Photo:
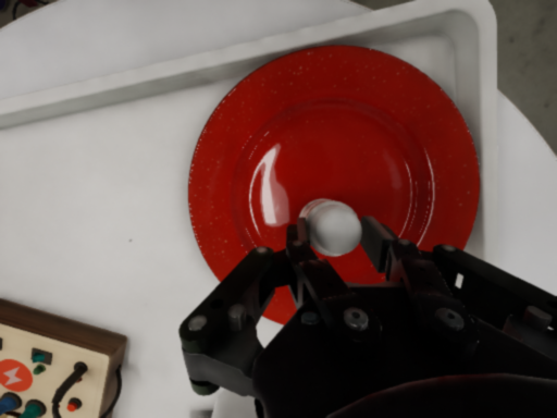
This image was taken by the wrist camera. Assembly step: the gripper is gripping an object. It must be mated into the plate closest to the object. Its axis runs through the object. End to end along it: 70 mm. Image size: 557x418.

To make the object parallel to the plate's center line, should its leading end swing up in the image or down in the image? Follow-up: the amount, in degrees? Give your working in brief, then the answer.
Leading end at (322, 223)
50 mm back along its center line: (333, 228)
If it were straight, that would be at (333, 241)
The difference has a component of 12.6 px up in the image
At about 1.38 px/mm, that's 12.6 / 1.38 = 9.1 mm
Its tail end leans asin(9.1 / 50) = 10° that way, so its leading end points down in the image
Answer: up, 10°
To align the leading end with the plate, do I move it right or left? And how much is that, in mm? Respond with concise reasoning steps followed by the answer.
Leading end at (322, 223), plate at (326, 198)
Gap along the axis ≈ 7.7 mm
Pushed straight in, it lands at (321, 221)
Its miss has a component of 4.4 px left
Scale that way ≈ 1.08 px/mm
Offset = 4.4 / 1.08 = 4.1 mm
Answer: right, 4.1 mm
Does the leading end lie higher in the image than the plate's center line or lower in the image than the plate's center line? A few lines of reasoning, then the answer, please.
Leading end at (322, 223), plate at (326, 198)
Gap along the axis ≈ 7.7 mm
Pushed straight in, it lands at (321, 221)
Its miss has a component of 22.9 px down in the image
Scale that way ≈ 1.05 px/mm
Offset = 22.9 / 1.05 = 21.8 mm
Answer: lower
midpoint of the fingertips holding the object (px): (332, 229)
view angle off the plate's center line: 12°
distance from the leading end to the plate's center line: 22.0 mm
